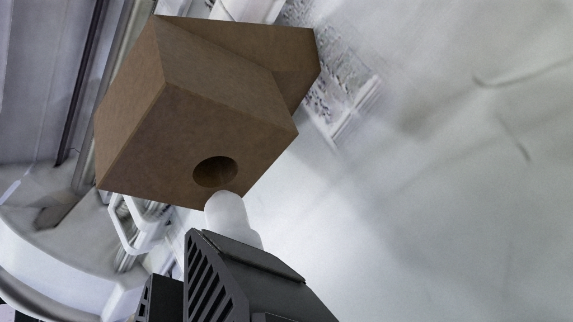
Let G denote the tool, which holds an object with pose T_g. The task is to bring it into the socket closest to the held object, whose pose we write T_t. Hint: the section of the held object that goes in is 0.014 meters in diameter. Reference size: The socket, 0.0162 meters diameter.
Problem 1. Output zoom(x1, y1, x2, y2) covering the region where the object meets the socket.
zoom(140, 120, 290, 270)
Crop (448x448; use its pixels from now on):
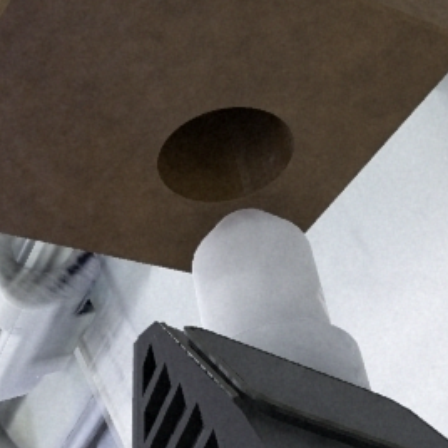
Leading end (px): (244, 224)
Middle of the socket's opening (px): (226, 155)
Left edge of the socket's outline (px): (158, 173)
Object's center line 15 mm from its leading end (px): (266, 325)
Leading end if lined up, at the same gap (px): (235, 190)
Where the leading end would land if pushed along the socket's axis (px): (235, 190)
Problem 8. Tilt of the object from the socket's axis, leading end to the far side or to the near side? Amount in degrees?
Far side, 1°
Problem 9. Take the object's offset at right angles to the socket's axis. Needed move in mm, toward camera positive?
7 mm
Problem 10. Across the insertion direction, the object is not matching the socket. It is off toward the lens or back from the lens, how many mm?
Back from the lens, 7 mm.
